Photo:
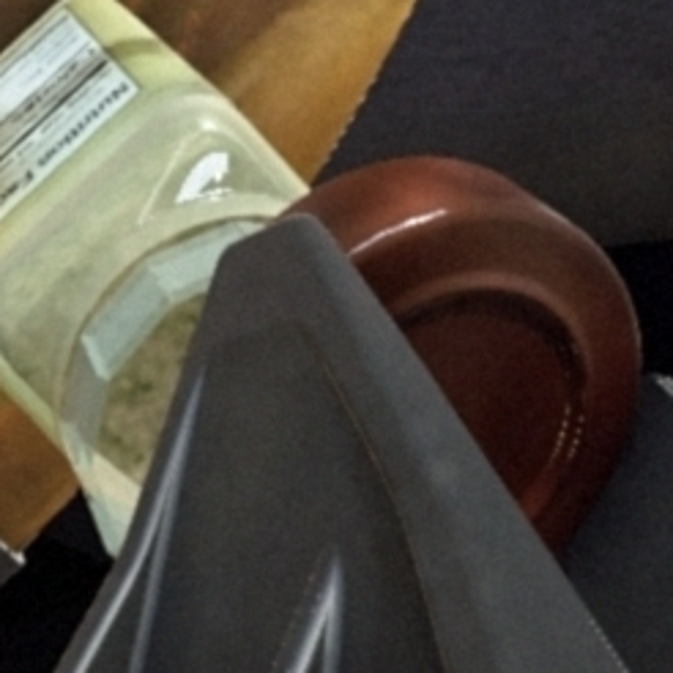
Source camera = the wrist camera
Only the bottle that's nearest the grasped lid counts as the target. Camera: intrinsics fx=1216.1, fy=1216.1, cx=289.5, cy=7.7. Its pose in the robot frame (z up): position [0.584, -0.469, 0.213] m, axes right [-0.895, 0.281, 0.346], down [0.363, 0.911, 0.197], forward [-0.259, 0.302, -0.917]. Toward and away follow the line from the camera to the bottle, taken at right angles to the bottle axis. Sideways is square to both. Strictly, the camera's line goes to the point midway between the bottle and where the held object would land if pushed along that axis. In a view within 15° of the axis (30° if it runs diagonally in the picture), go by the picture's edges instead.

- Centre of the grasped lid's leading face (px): (387, 367)
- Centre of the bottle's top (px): (264, 429)
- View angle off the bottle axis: 36°
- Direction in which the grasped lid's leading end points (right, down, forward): [-0.39, -0.24, 0.89]
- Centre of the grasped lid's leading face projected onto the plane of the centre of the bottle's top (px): (361, 338)
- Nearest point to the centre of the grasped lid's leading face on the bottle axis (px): (286, 464)
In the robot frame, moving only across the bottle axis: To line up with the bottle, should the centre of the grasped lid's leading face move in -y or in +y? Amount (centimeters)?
+y, 0.5 cm
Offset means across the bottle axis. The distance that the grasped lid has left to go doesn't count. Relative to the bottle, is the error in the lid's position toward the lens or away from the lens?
Toward the lens
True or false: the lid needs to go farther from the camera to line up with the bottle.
True
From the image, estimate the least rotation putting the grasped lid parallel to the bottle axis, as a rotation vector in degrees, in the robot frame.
[4, 1, 0]
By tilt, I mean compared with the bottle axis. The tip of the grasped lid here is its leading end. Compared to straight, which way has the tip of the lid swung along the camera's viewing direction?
Toward the camera
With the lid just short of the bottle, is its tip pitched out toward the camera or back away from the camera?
Out toward the camera
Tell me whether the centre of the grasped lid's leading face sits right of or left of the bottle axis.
Right
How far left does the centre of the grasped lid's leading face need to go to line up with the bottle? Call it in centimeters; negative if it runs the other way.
1.4
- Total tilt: 4°
